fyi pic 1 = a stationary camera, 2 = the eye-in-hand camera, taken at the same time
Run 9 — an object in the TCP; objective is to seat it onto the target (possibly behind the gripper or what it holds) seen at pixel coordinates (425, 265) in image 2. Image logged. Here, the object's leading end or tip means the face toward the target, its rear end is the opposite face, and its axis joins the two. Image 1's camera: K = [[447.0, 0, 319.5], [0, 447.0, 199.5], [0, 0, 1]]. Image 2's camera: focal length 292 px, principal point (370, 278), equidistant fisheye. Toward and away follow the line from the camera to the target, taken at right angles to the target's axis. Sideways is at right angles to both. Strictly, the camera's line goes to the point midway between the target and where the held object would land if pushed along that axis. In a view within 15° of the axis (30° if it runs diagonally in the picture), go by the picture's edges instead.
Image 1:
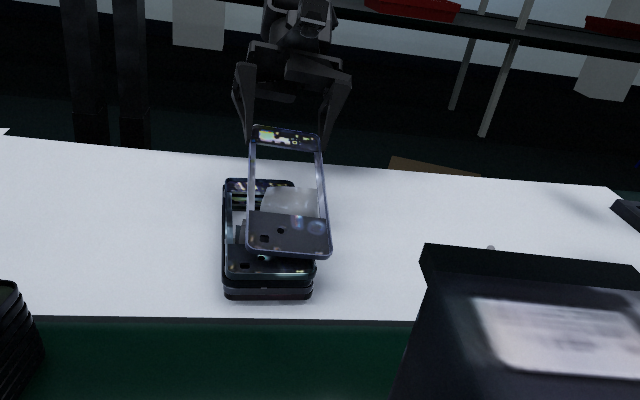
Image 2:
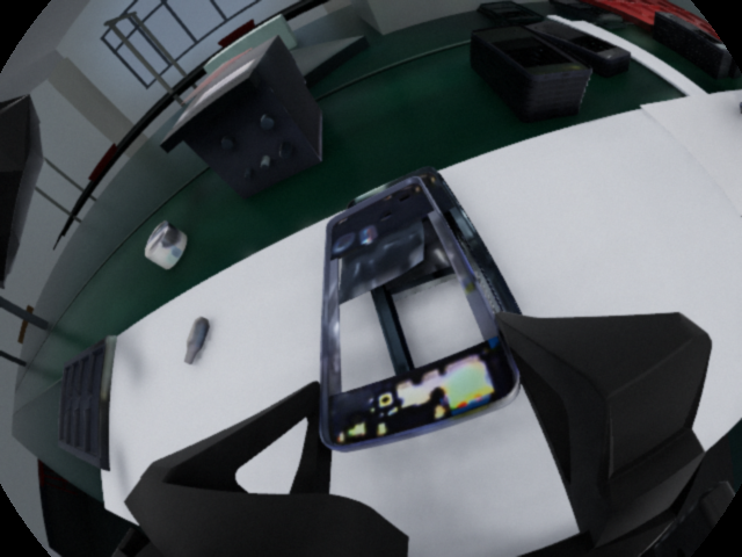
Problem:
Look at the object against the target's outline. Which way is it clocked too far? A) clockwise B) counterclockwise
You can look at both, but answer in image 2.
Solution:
A
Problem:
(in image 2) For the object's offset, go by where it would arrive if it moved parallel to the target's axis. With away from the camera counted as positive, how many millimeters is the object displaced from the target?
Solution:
-13 mm
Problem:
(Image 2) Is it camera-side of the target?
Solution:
Yes.
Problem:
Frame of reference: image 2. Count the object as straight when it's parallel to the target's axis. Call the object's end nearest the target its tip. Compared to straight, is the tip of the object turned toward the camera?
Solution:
Yes
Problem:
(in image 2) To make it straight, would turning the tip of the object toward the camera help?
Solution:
No
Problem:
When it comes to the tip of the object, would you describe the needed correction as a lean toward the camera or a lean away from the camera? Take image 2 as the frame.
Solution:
Away
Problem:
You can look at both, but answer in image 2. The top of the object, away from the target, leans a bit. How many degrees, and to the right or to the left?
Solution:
2° to the left
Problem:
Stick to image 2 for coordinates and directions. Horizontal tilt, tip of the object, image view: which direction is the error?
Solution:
Right
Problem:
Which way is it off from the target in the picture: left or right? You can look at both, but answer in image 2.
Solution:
Left
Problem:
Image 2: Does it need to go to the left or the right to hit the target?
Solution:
right
